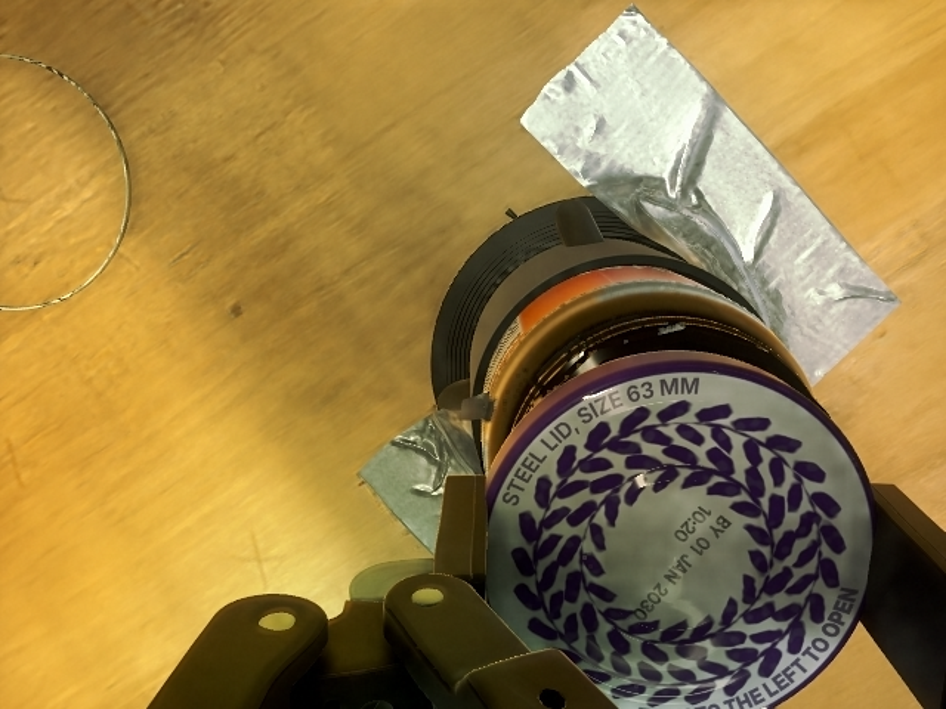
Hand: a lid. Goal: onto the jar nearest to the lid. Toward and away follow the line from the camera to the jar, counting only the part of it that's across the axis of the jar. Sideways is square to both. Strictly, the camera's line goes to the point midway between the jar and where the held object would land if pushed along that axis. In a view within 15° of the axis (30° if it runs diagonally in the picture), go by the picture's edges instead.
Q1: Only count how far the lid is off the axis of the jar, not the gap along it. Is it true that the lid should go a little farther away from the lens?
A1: No
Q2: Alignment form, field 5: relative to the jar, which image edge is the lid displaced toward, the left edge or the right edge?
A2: Left edge
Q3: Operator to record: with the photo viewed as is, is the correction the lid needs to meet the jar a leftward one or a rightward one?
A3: Rightward
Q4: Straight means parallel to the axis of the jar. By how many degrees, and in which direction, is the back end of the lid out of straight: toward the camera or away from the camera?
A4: 4°, away from the camera
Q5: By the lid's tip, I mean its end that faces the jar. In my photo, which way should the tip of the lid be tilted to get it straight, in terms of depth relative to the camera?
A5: Away from the camera
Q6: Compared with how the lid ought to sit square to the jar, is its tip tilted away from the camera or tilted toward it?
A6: Toward it
